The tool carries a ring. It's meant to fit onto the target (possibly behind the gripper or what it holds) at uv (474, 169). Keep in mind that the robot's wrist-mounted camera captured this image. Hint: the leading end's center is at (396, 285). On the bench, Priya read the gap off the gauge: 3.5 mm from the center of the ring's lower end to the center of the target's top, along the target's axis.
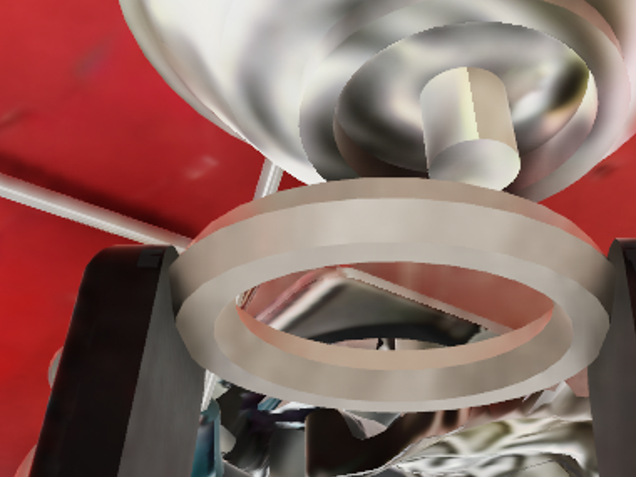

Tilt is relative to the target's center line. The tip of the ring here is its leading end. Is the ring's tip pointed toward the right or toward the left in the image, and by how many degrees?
Toward the right, 5.9°
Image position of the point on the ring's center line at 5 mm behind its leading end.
(395, 336)
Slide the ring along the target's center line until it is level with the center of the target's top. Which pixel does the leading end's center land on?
(393, 253)
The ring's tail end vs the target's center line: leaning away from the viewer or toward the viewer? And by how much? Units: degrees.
away, 7.1 degrees
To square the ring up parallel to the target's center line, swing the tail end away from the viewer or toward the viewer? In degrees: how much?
toward, 7.1 degrees
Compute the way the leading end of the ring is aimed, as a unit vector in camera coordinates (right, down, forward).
[-0.02, -0.83, 0.56]
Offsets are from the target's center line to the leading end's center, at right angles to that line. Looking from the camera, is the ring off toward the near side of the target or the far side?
Far side
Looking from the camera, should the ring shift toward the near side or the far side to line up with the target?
Near side
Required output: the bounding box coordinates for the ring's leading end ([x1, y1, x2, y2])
[175, 171, 613, 364]
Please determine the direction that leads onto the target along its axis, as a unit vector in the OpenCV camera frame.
[-0.11, -0.75, 0.66]
